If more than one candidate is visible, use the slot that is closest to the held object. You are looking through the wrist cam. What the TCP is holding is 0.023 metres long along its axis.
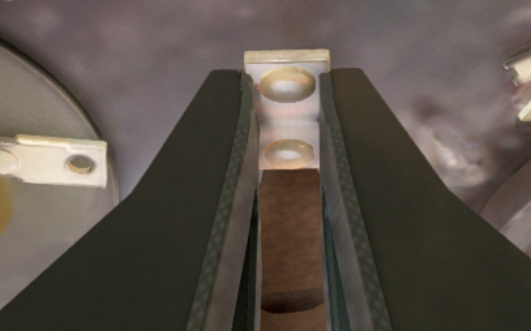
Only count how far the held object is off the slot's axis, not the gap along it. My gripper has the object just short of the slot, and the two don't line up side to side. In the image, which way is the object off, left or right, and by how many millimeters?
Right, 5 mm
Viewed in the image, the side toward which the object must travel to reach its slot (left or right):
Left
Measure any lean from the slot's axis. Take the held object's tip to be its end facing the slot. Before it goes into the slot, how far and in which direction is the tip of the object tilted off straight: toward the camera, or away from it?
13° away from the camera
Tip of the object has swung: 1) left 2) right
1
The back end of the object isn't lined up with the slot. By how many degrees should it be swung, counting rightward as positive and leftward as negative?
-6°
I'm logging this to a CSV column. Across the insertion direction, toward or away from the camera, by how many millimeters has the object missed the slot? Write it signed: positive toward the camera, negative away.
-3
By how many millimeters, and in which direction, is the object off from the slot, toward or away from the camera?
3 mm away from the camera
